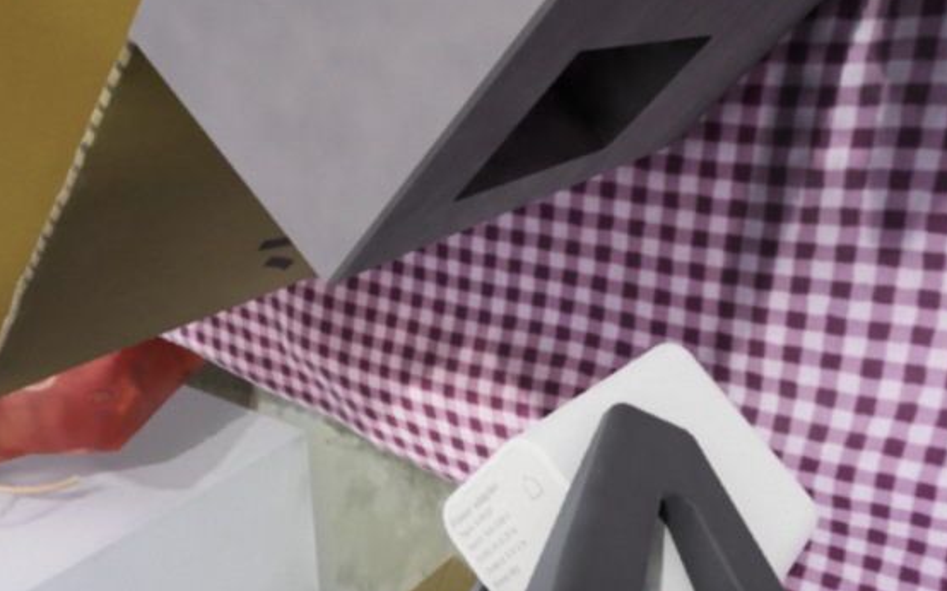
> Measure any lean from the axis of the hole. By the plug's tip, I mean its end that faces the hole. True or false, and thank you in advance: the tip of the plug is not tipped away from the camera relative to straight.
False

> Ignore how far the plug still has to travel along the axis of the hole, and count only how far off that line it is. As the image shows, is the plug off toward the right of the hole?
No

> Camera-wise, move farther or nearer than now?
Nearer
